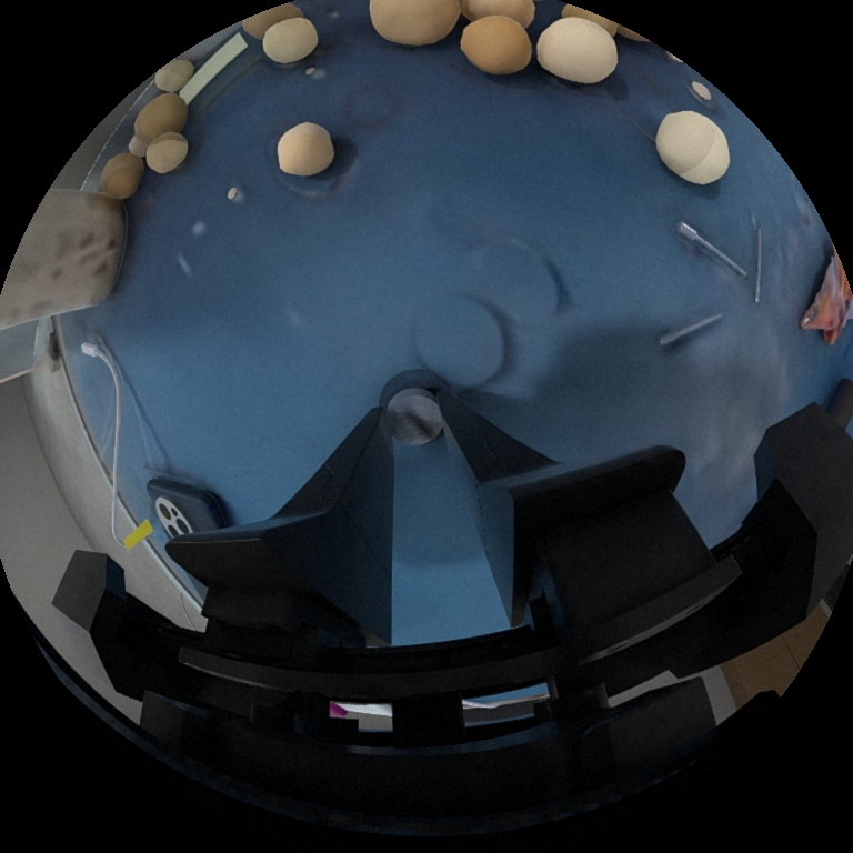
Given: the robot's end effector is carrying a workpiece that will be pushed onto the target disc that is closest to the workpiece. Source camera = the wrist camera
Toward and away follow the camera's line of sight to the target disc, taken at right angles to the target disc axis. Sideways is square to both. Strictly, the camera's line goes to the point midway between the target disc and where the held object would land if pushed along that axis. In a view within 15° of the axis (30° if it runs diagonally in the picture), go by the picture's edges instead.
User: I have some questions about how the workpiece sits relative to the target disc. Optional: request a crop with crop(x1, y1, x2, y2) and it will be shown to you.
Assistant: crop(330, 320, 500, 490)
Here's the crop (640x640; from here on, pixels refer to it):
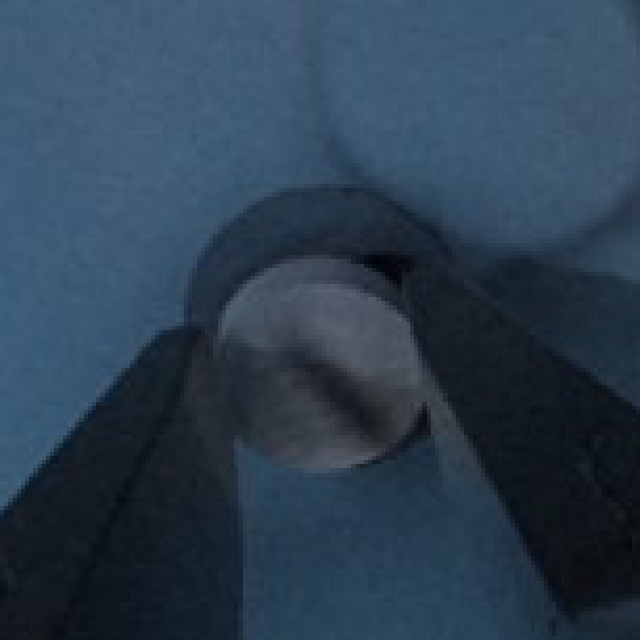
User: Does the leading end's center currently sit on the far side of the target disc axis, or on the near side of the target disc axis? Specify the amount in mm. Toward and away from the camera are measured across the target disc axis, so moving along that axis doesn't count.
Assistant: 0.2 mm to the near side
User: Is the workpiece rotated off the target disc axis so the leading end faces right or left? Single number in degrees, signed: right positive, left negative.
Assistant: -16
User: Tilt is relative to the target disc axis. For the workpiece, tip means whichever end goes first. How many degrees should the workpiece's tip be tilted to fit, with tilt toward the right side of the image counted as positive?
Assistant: 16°
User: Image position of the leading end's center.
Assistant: (318, 351)
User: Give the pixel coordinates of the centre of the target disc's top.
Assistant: (325, 333)
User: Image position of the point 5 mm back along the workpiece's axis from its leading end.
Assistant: (320, 377)
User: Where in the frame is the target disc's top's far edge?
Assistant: (256, 447)
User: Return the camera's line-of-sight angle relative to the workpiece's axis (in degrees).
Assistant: 29
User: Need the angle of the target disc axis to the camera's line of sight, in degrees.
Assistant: 20
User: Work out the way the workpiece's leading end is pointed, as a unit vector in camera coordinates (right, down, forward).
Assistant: [-0.06, -0.52, 0.85]
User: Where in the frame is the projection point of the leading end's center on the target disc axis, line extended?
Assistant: (314, 351)
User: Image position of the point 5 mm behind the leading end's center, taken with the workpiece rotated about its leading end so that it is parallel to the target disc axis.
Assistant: (308, 368)
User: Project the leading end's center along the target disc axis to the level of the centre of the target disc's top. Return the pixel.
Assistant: (329, 333)
